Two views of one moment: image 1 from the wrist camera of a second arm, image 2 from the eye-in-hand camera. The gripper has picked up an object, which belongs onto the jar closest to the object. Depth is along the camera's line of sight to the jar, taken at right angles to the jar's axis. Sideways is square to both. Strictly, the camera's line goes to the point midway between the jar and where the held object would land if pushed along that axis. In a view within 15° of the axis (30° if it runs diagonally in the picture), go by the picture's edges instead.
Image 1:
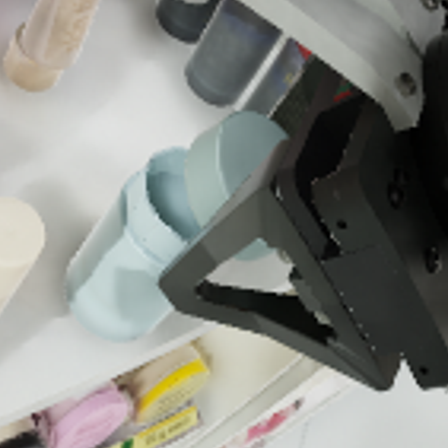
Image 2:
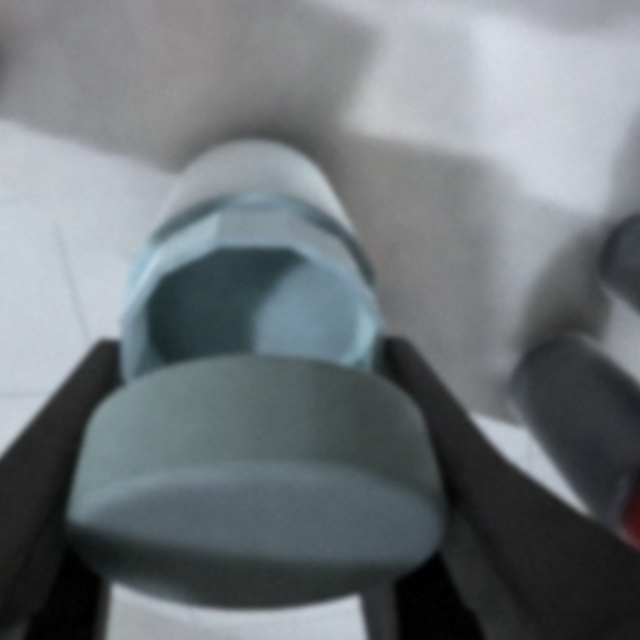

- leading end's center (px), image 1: x=231, y=195
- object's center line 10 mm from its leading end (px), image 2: x=257, y=518
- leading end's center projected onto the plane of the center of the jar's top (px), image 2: x=255, y=413
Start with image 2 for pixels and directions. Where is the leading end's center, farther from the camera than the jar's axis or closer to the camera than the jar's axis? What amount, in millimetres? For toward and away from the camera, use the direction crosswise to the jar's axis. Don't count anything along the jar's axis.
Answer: 10 mm farther
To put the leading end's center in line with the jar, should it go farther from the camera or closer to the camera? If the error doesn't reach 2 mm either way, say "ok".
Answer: closer
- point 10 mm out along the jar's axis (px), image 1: x=206, y=177
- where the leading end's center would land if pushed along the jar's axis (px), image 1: x=218, y=211
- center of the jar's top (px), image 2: x=251, y=356
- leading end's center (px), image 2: x=255, y=453
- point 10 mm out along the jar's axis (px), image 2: x=251, y=394
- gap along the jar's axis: 10 mm
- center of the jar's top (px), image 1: x=192, y=195
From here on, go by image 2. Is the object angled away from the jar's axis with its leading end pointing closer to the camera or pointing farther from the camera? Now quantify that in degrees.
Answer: 18° closer
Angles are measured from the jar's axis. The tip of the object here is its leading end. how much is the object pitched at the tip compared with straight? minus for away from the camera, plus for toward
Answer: +18°
